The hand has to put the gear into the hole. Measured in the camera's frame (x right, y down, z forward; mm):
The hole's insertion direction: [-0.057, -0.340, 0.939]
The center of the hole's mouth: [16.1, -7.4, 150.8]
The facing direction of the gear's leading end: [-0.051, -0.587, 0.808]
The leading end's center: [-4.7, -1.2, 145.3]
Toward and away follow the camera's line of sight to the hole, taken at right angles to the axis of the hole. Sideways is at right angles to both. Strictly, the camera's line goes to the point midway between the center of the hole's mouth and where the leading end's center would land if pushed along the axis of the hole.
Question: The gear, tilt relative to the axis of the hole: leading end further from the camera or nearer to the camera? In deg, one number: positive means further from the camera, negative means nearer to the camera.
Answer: -15
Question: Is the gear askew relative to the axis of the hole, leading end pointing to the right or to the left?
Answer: right
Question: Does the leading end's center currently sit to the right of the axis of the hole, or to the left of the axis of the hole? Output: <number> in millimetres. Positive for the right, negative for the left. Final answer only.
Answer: -21
